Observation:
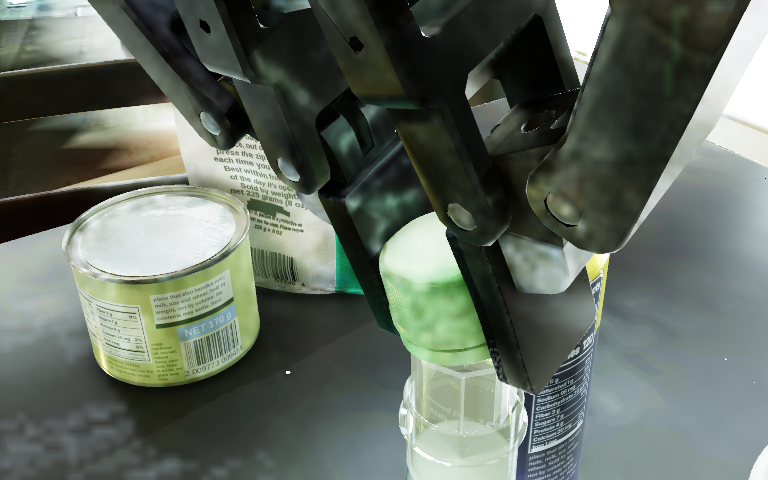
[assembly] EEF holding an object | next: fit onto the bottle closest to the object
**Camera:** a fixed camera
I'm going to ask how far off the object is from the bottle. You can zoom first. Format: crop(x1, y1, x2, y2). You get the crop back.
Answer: crop(380, 210, 600, 430)
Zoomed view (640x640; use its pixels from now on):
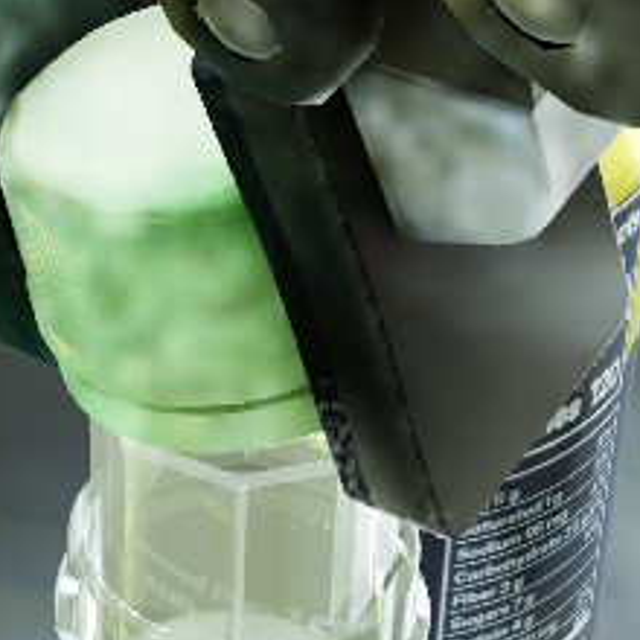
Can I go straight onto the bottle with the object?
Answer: Not yet. Tilt the object's upper end 12 deg to the right and 2 deg away from the viewer, pivoting on its bottom. Then slide it straight on.
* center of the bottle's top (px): [247, 385]
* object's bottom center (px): [247, 320]
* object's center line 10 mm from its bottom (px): [217, 197]
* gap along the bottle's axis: 5.2 mm
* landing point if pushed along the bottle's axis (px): [245, 384]
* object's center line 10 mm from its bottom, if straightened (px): [251, 192]
